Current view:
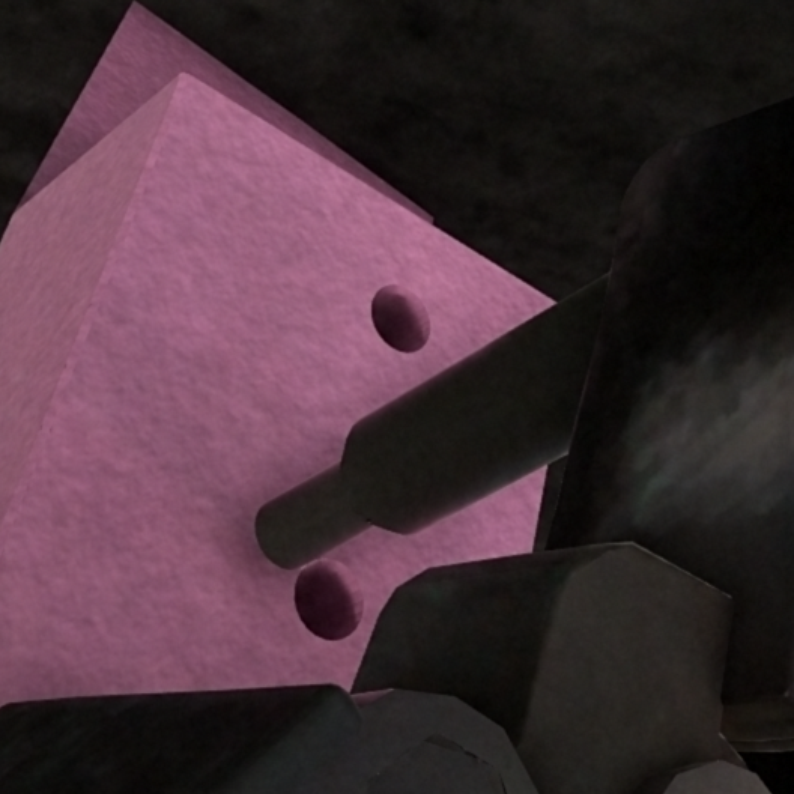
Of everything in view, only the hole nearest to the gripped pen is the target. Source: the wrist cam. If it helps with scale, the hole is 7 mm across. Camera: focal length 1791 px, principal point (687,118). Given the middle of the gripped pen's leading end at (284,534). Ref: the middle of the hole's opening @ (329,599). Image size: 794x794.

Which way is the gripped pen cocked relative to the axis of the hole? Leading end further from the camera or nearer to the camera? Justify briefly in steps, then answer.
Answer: Leading end at (284,534)
30 mm back along its center line: (548,386)
If it were straight, that would be at (517,413)
The difference has a component of 42.2 px further from the camera
At about 9.78 px/mm, that's 42.2 / 9.78 = 4.3 mm
Its back end leans asin(4.3 / 30) = 8° that way, so its leading end points nearer to the camera
Answer: nearer

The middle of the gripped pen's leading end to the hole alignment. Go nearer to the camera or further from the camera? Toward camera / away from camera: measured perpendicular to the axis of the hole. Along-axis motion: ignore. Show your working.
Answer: Leading end at (284,534), hole at (329,599)
Gap along the axis ≈ 5.6 mm
Pushed straight in, it lands at (246,553)
Its miss has a component of 57.1 px nearer to the camera
Scale that way ≈ 9.99 px/mm
Offset = 57.1 / 9.99 = 5.7 mm
Answer: further

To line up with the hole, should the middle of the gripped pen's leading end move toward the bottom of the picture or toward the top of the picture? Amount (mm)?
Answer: down, 6.4 mm

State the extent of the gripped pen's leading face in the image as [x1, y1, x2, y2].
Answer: [254, 499, 313, 570]

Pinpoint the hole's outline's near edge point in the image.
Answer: (298,615)

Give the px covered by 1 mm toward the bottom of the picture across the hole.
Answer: 11.9

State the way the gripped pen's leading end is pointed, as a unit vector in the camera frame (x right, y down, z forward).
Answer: [-0.75, 0.47, 0.46]

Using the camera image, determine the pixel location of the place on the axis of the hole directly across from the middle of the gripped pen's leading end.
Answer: (367,581)
